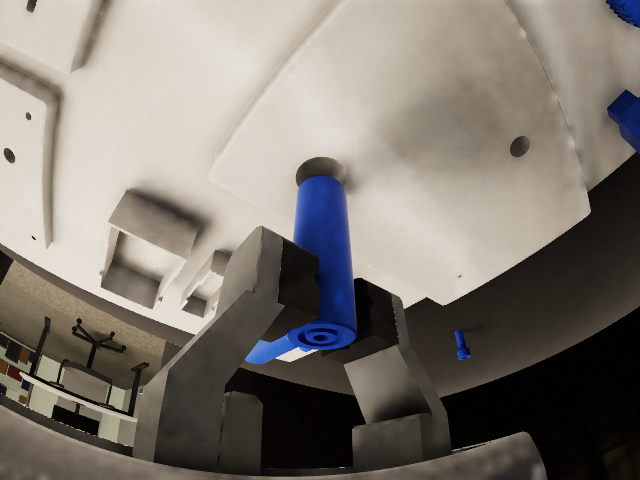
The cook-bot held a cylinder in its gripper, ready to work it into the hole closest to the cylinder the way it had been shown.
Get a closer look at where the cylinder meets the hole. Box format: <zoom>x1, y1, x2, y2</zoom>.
<zoom>170, 80, 460, 370</zoom>
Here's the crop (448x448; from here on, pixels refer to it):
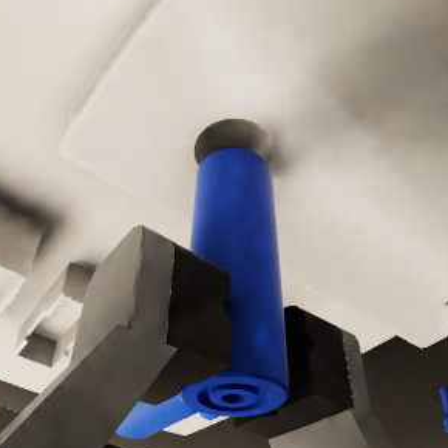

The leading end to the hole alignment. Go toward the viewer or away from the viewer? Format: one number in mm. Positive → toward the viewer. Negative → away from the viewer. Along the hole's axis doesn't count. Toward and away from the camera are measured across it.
+4

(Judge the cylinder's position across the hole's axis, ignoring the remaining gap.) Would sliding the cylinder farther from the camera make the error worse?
Yes

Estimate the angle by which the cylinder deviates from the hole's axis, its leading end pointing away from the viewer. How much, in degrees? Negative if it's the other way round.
0

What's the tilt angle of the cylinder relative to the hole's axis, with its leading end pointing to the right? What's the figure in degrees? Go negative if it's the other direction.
+2
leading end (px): (234, 177)
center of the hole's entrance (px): (233, 152)
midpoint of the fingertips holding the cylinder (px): (232, 296)
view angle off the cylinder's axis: 39°
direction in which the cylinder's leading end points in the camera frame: [0.01, -0.74, 0.67]
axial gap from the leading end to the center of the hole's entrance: 4 mm
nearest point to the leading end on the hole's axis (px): (234, 164)
